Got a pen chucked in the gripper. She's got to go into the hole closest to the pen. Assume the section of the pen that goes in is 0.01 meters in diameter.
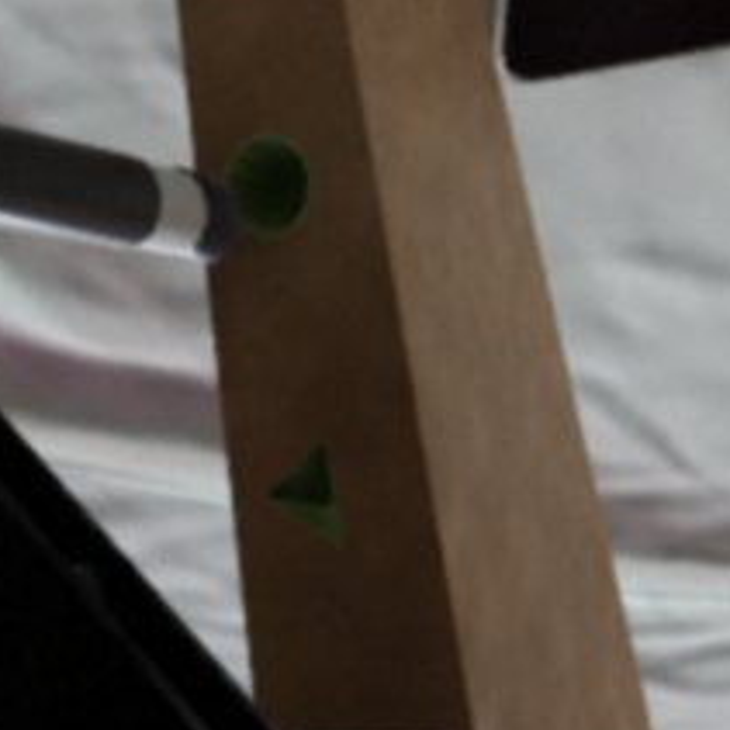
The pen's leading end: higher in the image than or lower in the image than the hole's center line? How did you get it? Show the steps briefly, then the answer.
Leading end at [208, 219], hole at [267, 184]
Gap along the axis ≈ 11.4 mm
Pushed straight in, it lands at [258, 236]
Its miss has a component of 52.3 px toward the bottom of the picture
Scale that way ≈ 8.4 px/mm
Offset = 52.3 / 8.4 = 6.2 mm
Final answer: lower
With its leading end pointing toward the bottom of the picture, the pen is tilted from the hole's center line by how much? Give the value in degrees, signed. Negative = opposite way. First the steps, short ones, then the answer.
Leading end at [208, 219]
30 mm back along its center line: [52, 185]
If it were straight, that would be at [58, 165]
The difference has a component of 21.5 px toward the bottom of the picture
At about 9.78 px/mm, that's 21.5 / 9.78 = 2.2 mm
Its rear end leans asin(2.2 / 30) = 4° that way, so its leading end points toward the top of the picture
Final answer: -4
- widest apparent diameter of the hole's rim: 96 px
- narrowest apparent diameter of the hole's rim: 80 px
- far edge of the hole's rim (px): [228, 170]
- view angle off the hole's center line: 31°
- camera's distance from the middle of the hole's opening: 20.9 cm
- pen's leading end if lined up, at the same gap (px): [218, 165]
